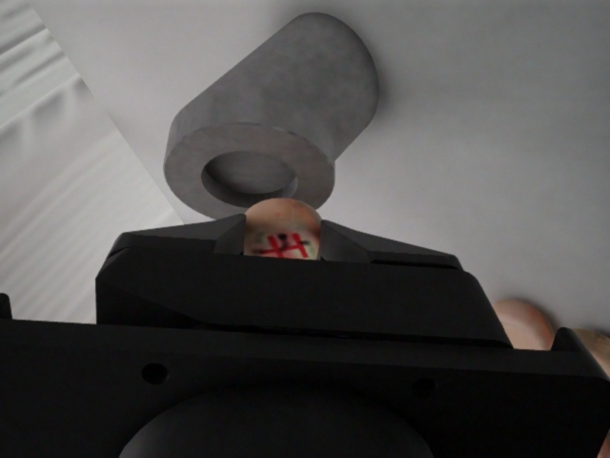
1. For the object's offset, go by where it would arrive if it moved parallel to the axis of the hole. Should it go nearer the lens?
Yes
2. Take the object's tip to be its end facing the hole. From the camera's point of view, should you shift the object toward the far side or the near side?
The near side
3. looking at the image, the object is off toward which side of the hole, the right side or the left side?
the right side
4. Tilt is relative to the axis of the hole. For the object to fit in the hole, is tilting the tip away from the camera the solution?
No
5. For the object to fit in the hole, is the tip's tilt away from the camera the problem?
Yes
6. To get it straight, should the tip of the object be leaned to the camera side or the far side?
Lean it 7° to the camera side.
